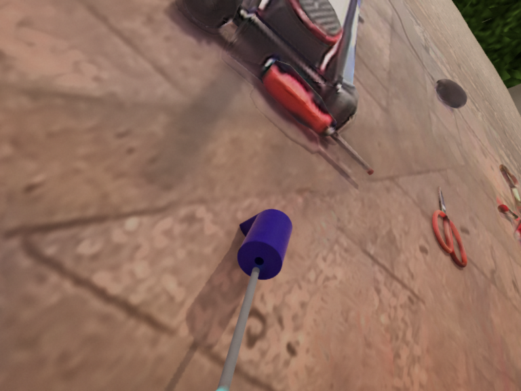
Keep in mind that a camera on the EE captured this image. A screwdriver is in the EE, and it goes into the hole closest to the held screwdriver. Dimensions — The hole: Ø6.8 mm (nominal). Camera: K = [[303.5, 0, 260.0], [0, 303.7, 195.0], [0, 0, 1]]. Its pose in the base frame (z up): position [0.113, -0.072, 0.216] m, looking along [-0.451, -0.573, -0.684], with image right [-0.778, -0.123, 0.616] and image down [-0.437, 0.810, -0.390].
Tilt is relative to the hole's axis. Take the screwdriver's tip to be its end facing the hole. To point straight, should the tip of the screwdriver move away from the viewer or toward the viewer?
toward

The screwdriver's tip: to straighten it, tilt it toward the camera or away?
Toward, by 6°.

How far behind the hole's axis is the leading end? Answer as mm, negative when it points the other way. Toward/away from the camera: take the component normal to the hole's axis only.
6.3

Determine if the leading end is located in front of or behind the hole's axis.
Behind

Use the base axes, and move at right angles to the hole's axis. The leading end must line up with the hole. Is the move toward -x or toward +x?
+x

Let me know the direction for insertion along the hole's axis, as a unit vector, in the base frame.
[-0.41, -0.85, -0.32]

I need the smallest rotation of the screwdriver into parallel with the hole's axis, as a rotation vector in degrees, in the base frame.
[-7, 3, 0]
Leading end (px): (256, 270)
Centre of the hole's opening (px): (259, 261)
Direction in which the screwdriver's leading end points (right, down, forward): [0.14, -0.31, 0.94]
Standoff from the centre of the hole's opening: 2.8 mm
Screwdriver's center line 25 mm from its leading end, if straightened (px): (246, 293)
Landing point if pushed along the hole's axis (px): (257, 267)
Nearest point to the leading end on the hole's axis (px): (258, 263)
